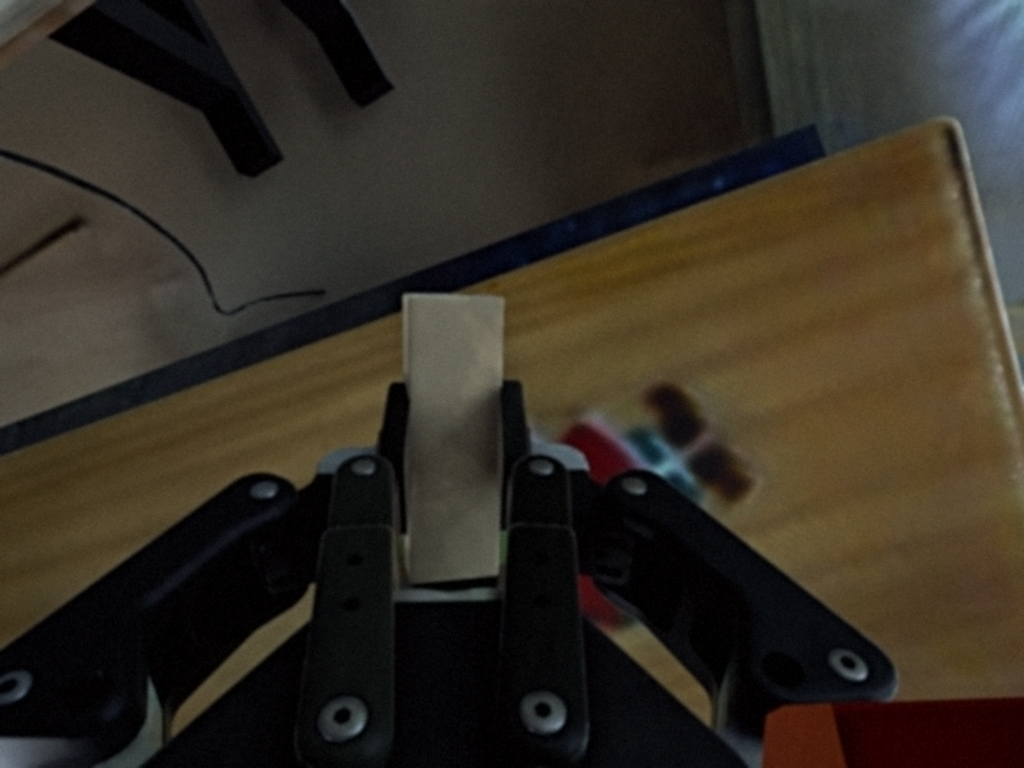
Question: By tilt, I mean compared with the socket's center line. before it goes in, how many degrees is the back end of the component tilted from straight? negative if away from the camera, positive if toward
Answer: +2°

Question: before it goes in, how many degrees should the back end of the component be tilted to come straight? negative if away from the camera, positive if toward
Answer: -2°

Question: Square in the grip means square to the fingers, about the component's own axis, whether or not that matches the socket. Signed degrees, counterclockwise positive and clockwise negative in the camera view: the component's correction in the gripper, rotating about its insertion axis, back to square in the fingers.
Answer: -11°

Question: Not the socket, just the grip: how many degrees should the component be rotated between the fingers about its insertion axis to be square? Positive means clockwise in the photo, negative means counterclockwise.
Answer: 11°

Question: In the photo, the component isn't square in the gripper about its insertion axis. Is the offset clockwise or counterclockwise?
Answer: Counterclockwise

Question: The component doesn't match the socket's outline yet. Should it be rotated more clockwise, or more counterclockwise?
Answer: It should be rotated more clockwise.

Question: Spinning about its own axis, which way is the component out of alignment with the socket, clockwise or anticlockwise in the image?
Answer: It's out anticlockwise.
